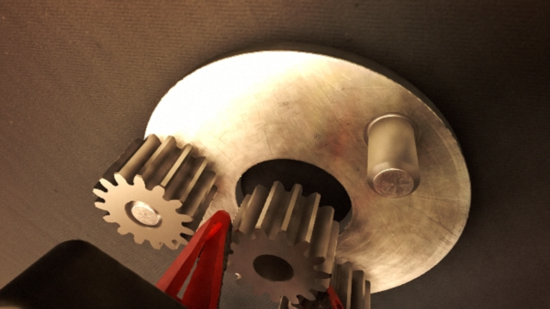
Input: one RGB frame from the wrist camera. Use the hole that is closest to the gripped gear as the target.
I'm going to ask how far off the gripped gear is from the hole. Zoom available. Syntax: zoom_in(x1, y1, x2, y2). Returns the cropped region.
zoom_in(130, 89, 350, 309)
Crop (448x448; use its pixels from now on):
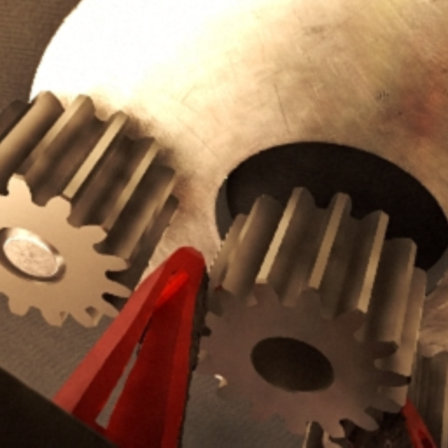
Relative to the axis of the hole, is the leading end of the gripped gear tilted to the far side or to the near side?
Far side
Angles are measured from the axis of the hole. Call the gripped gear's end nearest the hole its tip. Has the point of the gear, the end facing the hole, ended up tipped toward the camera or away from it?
Away from it
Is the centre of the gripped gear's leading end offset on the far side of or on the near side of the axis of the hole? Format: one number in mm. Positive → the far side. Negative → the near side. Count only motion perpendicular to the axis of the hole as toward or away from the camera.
3
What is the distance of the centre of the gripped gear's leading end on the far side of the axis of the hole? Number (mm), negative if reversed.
3
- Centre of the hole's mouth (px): [330, 237]
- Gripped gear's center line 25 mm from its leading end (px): [292, 363]
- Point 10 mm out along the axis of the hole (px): [320, 272]
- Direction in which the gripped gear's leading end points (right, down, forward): [0.26, -0.55, 0.79]
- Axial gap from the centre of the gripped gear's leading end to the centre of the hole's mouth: 5 mm
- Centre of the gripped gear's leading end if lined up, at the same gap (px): [325, 256]
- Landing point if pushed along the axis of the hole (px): [328, 247]
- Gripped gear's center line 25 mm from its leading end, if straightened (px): [297, 369]
